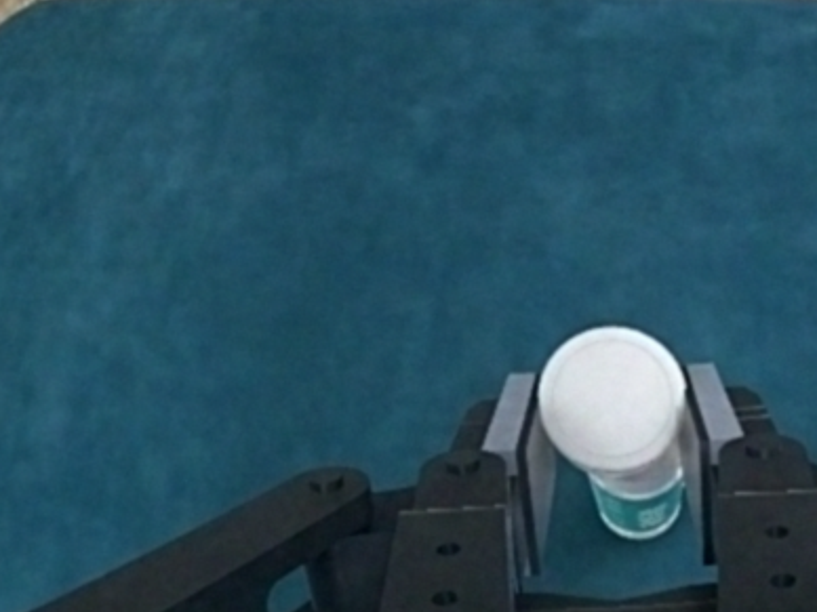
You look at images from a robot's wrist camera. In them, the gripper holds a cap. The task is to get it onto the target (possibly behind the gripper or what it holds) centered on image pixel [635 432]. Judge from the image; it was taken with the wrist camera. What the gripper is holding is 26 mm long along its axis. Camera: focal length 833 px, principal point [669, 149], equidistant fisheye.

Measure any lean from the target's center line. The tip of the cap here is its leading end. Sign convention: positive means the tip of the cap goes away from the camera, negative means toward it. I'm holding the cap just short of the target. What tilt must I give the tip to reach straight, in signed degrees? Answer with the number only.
-10

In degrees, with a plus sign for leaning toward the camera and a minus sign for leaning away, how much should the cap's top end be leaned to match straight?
-10°
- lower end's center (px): [613, 415]
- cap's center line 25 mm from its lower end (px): [612, 398]
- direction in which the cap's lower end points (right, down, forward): [-0.06, 0.42, 0.91]
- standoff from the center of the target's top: 12.9 mm
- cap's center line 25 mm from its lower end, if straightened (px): [607, 374]
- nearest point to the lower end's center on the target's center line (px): [633, 415]
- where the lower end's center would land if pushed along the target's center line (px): [615, 432]
